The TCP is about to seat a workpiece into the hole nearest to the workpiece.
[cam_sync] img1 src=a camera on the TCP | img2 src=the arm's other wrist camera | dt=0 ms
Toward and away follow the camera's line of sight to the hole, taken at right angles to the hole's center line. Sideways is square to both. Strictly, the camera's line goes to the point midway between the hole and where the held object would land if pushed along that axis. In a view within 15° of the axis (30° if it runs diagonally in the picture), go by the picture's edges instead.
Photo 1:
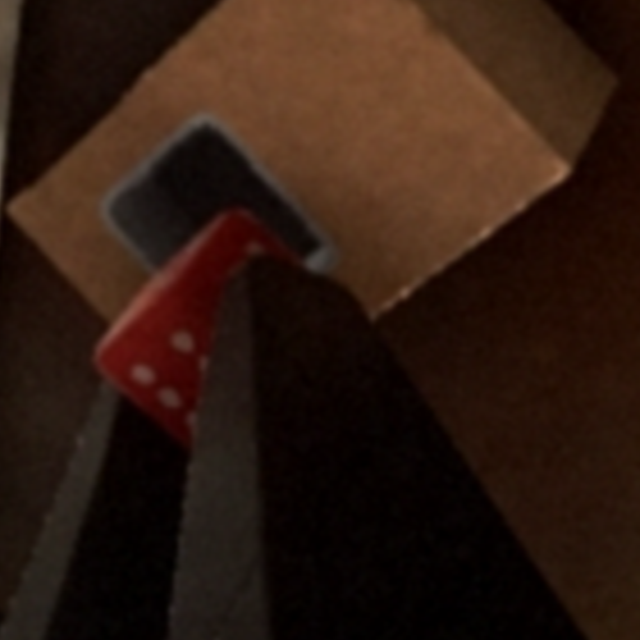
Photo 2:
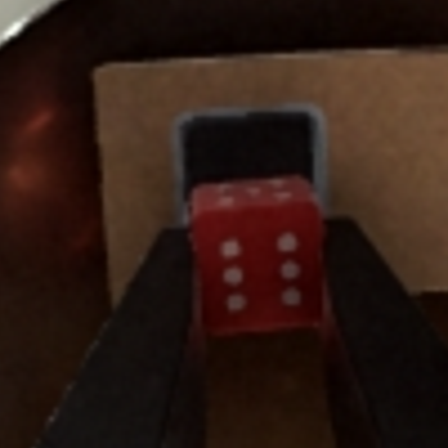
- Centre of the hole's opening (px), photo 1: (214, 232)
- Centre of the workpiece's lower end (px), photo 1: (251, 290)
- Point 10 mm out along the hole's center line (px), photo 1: (163, 286)
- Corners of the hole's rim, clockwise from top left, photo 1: (101, 210), (206, 116), (336, 254), (223, 339)
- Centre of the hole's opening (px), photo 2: (252, 183)
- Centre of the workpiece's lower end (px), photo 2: (254, 235)
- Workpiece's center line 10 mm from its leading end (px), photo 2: (259, 261)
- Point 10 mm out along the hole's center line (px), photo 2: (256, 197)
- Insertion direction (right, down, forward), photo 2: [-0.06, -0.19, 0.98]
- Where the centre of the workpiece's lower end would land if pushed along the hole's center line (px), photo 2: (253, 232)
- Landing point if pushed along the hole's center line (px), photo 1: (259, 281)
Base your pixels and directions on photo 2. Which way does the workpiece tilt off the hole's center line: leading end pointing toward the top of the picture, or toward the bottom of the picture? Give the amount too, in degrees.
5° up
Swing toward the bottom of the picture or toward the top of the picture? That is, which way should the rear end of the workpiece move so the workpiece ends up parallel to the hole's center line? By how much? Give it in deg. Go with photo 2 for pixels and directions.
5° up
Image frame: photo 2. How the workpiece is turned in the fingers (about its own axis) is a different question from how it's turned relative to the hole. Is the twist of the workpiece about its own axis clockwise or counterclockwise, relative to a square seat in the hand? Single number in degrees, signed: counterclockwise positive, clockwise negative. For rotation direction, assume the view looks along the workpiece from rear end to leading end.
2
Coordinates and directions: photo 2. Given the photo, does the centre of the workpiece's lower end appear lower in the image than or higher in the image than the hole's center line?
Lower
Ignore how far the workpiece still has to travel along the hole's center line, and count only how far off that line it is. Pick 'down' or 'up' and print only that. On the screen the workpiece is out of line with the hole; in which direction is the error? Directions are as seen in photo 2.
down
